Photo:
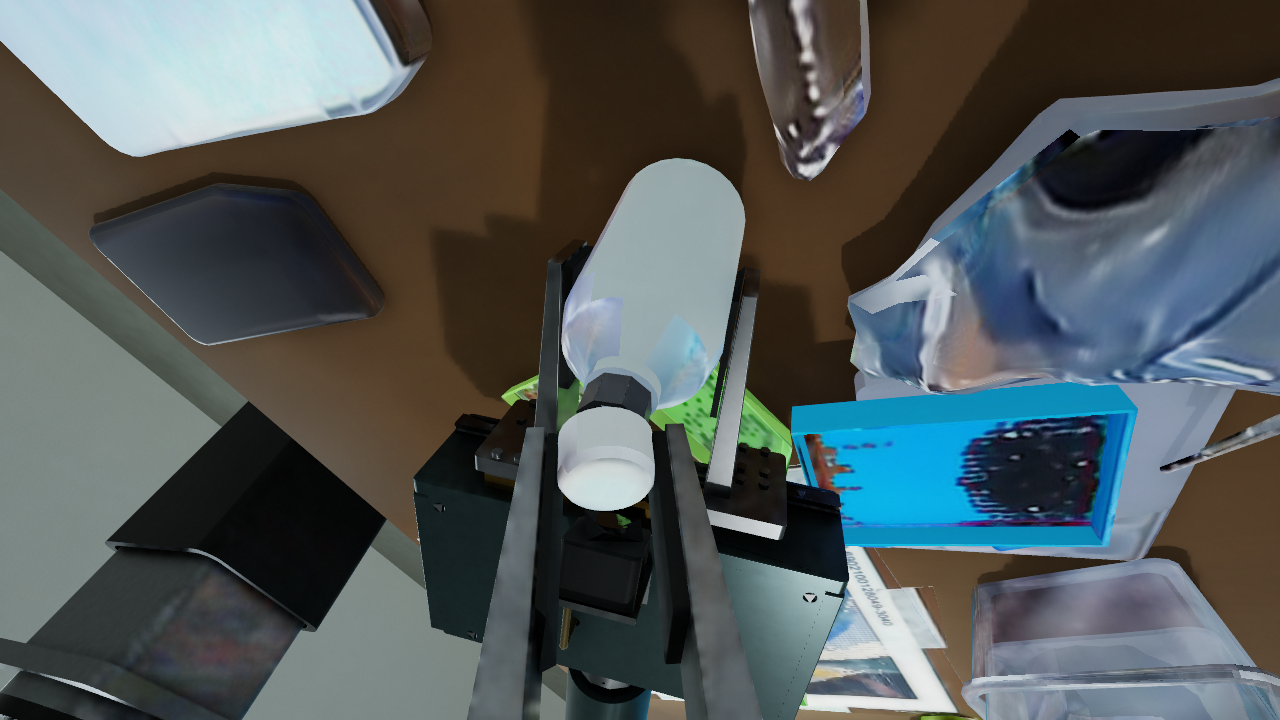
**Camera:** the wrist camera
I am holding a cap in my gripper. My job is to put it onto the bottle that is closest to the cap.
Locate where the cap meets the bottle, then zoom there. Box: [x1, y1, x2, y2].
[540, 340, 700, 500]
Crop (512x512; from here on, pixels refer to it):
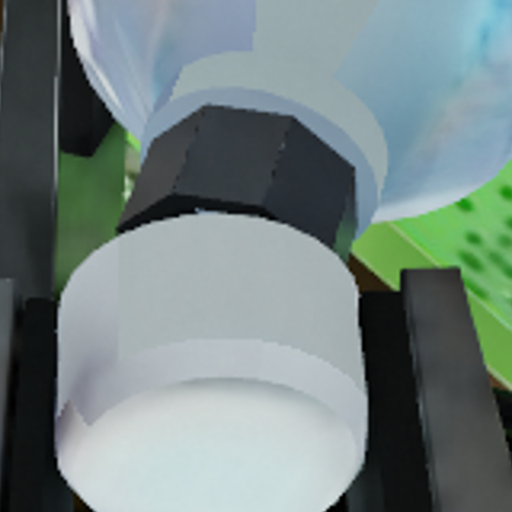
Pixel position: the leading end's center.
(210, 317)
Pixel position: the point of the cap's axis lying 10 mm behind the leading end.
(214, 430)
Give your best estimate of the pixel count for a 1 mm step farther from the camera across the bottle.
8.5
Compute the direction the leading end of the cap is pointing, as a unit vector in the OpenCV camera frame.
[-0.08, -0.67, 0.74]
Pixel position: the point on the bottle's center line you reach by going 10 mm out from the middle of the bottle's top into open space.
(185, 380)
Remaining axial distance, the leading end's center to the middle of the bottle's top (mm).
3.4 mm
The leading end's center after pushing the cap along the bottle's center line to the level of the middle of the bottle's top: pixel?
(222, 282)
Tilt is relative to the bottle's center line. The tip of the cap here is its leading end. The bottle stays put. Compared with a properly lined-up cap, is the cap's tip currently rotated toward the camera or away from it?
The tip is rotated 6° away from the camera.
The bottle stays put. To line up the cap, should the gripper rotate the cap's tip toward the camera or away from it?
Rotate the tip 6° toward the camera.
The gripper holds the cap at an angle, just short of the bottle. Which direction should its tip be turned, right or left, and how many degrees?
Right, 17 degrees
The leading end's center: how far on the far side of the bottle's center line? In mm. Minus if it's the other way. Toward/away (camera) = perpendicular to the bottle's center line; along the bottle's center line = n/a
1.2
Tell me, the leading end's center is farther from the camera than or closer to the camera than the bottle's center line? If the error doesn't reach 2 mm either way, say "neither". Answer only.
neither
